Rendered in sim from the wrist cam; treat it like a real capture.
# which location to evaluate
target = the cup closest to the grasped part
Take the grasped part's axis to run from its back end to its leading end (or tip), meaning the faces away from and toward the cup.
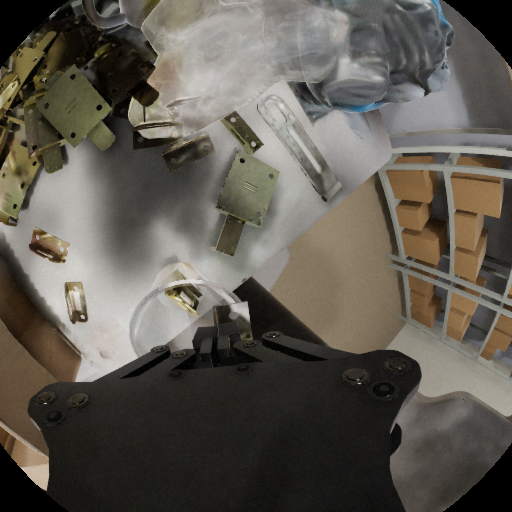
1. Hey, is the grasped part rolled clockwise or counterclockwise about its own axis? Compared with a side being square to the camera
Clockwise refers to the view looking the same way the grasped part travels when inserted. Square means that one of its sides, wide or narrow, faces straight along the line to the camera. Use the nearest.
counterclockwise
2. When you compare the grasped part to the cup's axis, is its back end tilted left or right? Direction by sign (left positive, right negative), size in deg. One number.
+12
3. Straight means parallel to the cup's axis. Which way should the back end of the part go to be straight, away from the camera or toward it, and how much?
Away from the camera, 12 degrees.
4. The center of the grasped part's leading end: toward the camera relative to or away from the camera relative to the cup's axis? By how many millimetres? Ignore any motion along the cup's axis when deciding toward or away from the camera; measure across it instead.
1.4 mm toward
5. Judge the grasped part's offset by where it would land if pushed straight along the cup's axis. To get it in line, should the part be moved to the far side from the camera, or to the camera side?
To the far side from the camera, 1.4 mm.
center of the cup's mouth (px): (191, 338)
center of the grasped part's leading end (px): (236, 339)
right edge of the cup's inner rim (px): (245, 319)
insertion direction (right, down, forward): [-0.38, -0.26, 0.89]
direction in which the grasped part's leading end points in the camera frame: [-0.15, -0.12, 0.98]
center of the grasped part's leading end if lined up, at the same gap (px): (196, 356)
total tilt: 17°
